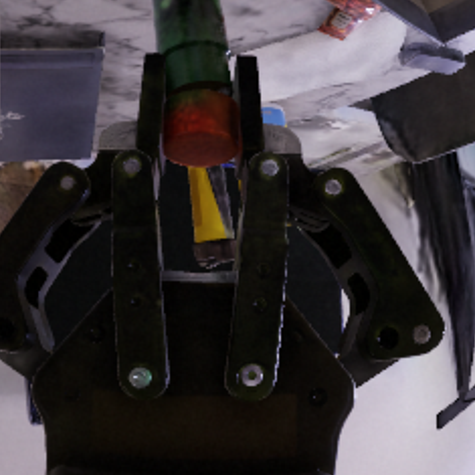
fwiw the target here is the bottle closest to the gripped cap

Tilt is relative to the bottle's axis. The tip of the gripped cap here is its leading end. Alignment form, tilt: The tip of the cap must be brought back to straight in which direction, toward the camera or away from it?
The tip must be brought back 10° toward the camera.
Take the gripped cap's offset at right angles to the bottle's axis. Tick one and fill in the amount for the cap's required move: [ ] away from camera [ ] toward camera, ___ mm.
Toward camera, 3 mm
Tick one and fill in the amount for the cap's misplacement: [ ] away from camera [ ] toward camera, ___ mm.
Away from camera, 3 mm
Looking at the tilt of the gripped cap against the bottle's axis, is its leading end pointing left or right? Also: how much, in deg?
7 degrees right
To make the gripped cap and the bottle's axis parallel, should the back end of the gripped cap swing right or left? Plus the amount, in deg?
7 degrees right
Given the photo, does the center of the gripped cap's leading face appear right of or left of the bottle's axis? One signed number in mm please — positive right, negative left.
-1
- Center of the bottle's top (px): [200, 96]
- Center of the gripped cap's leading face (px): [200, 110]
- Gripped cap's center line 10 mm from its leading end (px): [200, 137]
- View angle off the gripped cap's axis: 58 degrees
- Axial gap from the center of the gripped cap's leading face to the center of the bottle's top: 4 mm
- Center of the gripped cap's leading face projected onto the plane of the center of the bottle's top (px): [199, 99]
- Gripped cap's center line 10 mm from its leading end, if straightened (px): [204, 138]
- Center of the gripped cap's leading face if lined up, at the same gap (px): [201, 107]
